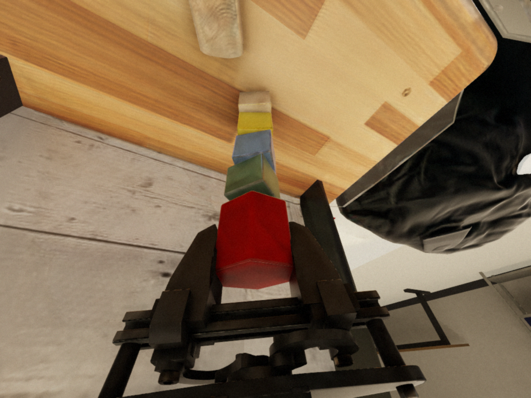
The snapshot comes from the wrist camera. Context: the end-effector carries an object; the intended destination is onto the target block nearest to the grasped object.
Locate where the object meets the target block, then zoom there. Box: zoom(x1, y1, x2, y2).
zoom(180, 120, 350, 290)
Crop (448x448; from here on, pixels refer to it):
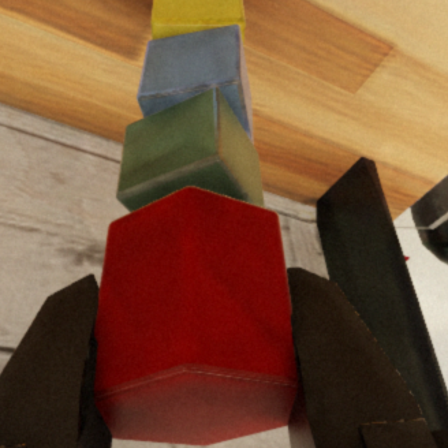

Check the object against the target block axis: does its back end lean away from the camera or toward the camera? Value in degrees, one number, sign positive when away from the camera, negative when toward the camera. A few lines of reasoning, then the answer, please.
Leading end at (197, 244)
30 mm back along its center line: (202, 366)
If it were straight, that would be at (201, 365)
The difference has a component of 1.2 px away from the camera
At about 2.13 px/mm, that's 1.2 / 2.13 = 0.6 mm
Its back end leans asin(0.6 / 30) = 1° that way, so its leading end points toward the camera
Final answer: 1

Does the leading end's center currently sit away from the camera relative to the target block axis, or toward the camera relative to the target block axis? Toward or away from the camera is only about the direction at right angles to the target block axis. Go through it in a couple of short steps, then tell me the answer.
Leading end at (197, 244), target block at (194, 213)
Gap along the axis ≈ 12.3 mm
Pushed straight on, it lands at (195, 205)
Its miss has a component of 7.2 px toward the camera
Scale that way ≈ 2.57 px/mm
Offset = 7.2 / 2.57 = 2.8 mm
Final answer: toward
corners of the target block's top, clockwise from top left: (113, 199), (220, 155), (268, 225), (173, 258)
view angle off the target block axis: 49°
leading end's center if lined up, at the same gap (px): (195, 251)
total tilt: 1°
